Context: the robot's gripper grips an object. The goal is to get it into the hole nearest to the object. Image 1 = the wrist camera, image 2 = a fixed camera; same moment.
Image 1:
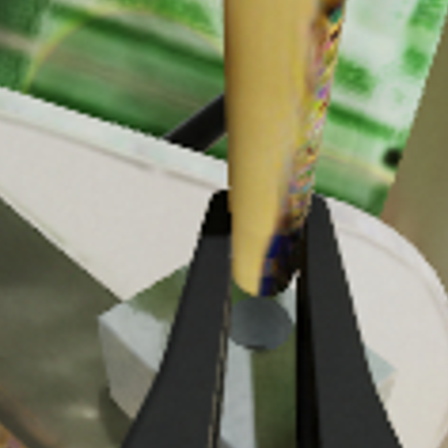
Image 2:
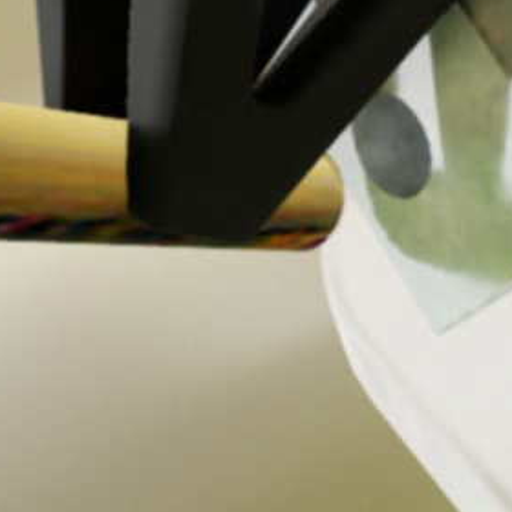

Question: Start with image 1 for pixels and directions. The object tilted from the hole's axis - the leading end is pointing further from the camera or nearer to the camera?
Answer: further
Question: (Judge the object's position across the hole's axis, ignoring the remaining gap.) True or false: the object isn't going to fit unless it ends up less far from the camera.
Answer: True
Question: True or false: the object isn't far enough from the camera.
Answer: False
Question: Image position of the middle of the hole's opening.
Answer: (258, 323)
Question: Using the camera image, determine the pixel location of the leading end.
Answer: (263, 268)
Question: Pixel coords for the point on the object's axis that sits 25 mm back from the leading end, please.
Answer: (268, 215)
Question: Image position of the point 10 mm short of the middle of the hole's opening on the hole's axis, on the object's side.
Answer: (260, 290)
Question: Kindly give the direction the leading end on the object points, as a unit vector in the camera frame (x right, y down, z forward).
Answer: [0.02, 0.39, 0.92]
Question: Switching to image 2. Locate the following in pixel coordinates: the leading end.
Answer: (310, 198)
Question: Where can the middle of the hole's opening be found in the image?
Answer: (391, 145)
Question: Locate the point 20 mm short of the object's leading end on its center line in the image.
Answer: (175, 186)
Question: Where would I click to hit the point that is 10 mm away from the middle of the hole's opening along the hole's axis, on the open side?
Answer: (332, 170)
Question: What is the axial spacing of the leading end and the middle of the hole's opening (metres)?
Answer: 0.0134
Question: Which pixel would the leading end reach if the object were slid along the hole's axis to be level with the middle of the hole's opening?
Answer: (389, 164)
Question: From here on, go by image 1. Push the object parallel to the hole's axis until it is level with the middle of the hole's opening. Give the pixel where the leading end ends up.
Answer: (260, 313)
